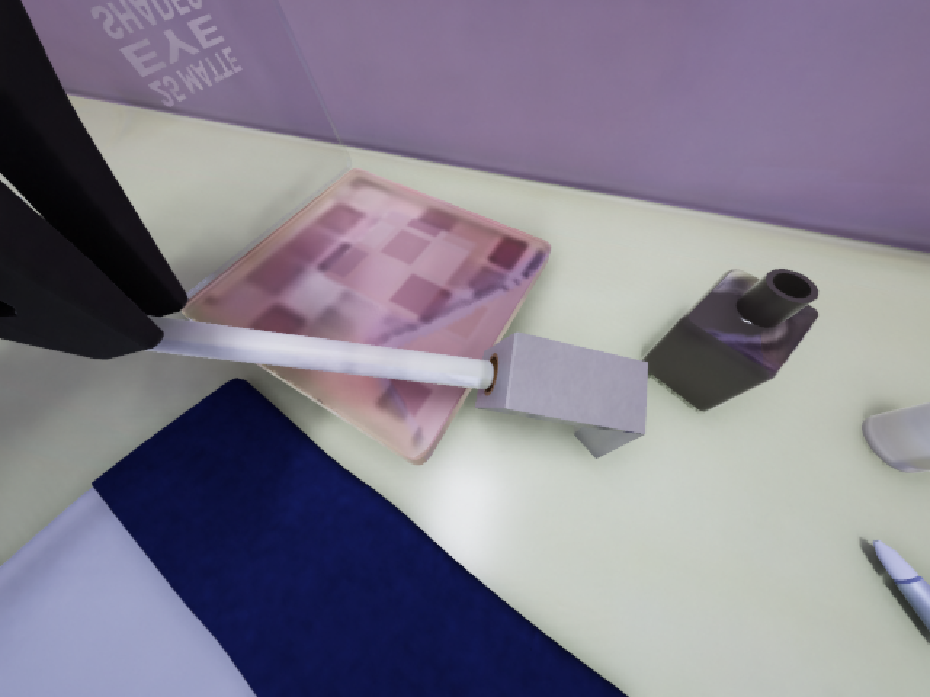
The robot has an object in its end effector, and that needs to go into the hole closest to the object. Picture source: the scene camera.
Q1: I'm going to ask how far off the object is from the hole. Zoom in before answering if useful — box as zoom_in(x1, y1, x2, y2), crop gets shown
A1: zoom_in(370, 270, 530, 430)
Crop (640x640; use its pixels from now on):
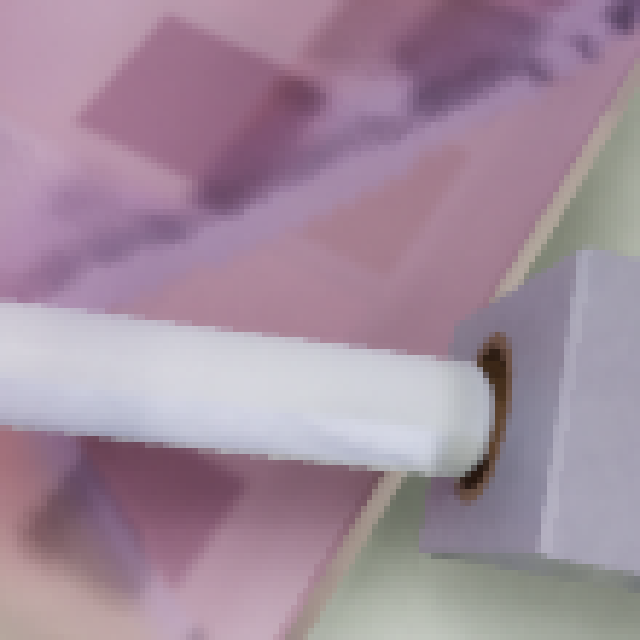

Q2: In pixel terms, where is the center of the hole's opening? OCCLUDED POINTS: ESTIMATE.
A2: [481, 417]

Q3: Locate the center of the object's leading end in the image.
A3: [482, 422]

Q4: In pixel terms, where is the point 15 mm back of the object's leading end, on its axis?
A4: [246, 393]

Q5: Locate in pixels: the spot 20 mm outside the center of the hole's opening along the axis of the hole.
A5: [174, 355]

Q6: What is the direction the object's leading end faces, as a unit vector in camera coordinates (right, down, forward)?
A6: [0.97, 0.13, 0.19]

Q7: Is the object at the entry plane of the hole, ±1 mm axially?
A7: yes

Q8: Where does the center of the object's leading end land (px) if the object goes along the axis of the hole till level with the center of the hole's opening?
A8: [488, 423]

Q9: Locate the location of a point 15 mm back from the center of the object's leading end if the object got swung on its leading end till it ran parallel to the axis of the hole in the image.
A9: [249, 375]

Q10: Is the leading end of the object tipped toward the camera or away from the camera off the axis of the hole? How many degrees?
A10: 0°
